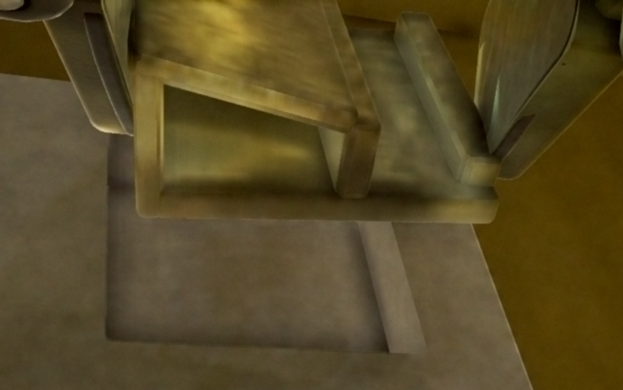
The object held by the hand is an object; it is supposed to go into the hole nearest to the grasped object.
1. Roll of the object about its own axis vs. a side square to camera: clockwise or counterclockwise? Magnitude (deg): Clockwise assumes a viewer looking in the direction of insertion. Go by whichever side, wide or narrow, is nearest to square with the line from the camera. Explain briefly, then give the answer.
Across its leading end, its midline runs from [135, 118] to [450, 130]
Square to the camera, that would run from [138, 101] to [454, 146]
So it's rolled about 11° counterclockwise
Answer: Counterclockwise, 11°
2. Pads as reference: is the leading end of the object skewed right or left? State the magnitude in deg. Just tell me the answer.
0°
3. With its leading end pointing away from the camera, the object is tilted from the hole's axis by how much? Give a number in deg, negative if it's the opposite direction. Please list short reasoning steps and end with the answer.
If it were straight, the object would be seen about 57° from end-on
It's seen about 60° from end-on
Its rear end leans 60 - 57 = 3° away from the camera, so its leading end points towards the camera
Answer: -3
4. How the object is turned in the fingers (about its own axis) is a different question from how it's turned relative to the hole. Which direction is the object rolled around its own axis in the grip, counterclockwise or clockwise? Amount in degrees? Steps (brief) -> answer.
Across its leading end, its midline runs from [135, 118] to [450, 130]
Square in the fingers, that would run from [138, 104] to [454, 144]
So it's rolled about 10° counterclockwise
Answer: Counterclockwise, 10°
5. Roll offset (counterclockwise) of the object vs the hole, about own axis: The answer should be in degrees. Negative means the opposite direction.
-1
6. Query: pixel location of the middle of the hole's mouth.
[258, 232]
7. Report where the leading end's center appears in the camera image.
[298, 124]
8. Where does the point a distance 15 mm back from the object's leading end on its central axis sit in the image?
[312, 11]
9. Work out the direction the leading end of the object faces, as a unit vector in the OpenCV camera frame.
[-0.12, 0.68, 0.72]
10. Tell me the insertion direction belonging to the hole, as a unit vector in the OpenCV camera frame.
[-0.22, 0.62, 0.75]
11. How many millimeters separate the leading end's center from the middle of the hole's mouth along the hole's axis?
18.6 mm
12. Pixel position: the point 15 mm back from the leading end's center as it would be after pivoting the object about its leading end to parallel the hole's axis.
[324, 17]
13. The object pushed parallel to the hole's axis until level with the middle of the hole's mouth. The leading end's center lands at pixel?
[272, 230]
